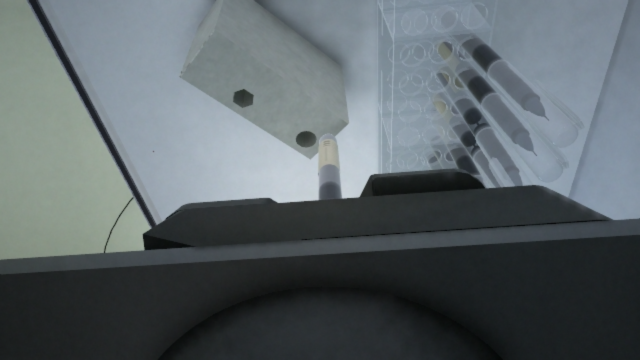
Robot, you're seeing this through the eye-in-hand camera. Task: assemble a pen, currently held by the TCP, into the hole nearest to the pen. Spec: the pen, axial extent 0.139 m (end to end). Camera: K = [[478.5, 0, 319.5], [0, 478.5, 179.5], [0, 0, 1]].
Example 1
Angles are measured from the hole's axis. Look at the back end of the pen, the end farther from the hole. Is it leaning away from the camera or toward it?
Toward it
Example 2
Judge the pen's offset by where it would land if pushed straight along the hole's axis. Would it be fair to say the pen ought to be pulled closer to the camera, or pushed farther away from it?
pushed
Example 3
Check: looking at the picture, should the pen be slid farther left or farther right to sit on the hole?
Farther left
